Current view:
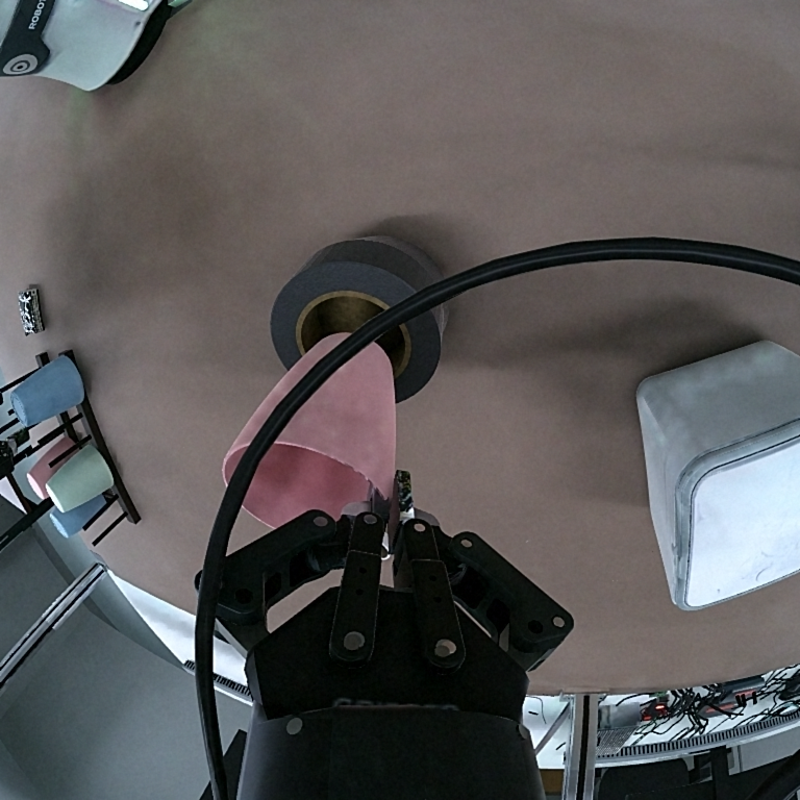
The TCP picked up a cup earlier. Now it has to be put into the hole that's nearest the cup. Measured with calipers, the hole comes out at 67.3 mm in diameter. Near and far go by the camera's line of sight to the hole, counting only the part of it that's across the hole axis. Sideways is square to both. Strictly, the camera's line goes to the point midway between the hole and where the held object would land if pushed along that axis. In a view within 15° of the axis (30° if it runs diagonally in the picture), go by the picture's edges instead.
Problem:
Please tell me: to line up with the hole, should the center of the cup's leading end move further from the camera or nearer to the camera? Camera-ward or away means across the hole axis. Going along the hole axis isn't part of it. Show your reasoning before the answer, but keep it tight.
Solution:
Leading end at (351, 366), hole at (351, 343)
Gap along the axis ≈ 4.0 mm
Pushed straight in, it lands at (352, 363)
Its miss has a component of 17.4 px further from the camera
Scale that way ≈ 1.23 px/mm
Offset = 17.4 / 1.23 = 14.1 mm
Answer: nearer
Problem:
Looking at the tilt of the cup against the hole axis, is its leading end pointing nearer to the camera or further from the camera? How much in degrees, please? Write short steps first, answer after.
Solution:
If it were straight, the cup would be seen about 40° from end-on
It's seen about 39° from end-on
Its tail end leans 40 - 39 = 1° nearer to the camera, so its leading end points further from the camera
Answer: 1° further
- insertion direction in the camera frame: [0.13, -0.67, 0.73]
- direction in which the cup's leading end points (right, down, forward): [0.13, -0.65, 0.75]
